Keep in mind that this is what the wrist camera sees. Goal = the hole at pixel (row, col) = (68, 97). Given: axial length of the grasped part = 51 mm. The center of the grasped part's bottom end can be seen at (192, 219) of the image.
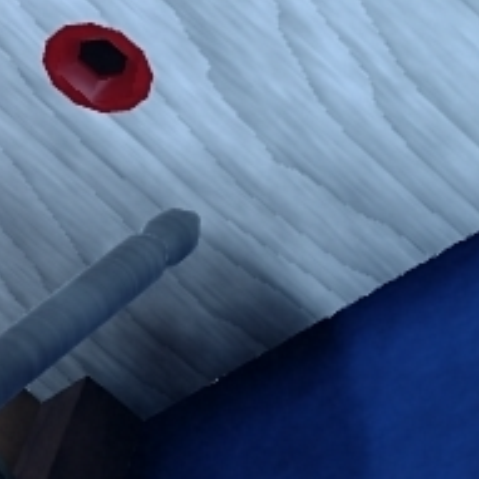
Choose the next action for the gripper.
Swing the grasped part's rear end 19° right and 11° farther from the camera, pivoting on its leading end. Shift the grasped part 0.0122 m left and 0.0058 m farther from the camera. Then slide it straight in.
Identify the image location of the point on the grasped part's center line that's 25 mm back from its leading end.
(20, 354)
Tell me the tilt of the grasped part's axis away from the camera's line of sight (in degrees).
38°
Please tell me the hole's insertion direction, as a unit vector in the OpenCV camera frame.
[0.34, -0.57, 0.75]
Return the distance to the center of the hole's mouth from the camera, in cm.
18.2 cm
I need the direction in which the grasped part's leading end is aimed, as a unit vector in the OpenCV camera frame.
[0.57, -0.27, 0.77]
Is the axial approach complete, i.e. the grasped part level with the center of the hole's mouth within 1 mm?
no
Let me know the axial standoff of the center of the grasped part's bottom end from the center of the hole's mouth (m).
0.0179 m
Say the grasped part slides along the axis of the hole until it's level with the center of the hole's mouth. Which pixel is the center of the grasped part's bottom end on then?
(245, 78)
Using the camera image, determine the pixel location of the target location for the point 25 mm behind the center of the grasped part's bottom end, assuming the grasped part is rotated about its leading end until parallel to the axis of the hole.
(102, 458)
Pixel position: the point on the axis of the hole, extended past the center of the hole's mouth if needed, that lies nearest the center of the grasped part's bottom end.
(34, 203)
